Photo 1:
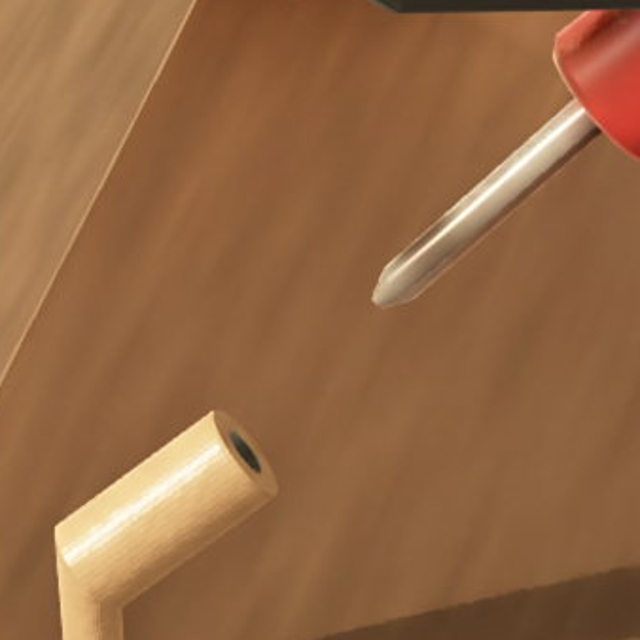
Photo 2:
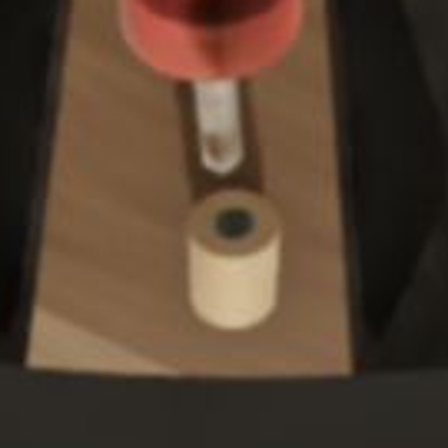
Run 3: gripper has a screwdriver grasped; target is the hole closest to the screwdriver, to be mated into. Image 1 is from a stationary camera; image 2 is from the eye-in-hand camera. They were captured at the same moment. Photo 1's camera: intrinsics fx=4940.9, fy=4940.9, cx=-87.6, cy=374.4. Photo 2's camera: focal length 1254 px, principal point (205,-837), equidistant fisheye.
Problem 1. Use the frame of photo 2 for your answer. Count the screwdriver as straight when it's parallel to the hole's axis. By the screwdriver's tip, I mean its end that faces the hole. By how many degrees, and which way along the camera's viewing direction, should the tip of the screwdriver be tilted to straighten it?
4.0° toward the camera

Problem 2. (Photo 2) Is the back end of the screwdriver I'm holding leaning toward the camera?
Yes.

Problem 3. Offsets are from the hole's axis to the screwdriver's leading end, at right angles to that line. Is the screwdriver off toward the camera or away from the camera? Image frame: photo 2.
toward the camera

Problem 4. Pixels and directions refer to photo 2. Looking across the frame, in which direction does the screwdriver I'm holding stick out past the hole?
To the left.

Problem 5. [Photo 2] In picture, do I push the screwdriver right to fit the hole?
Yes
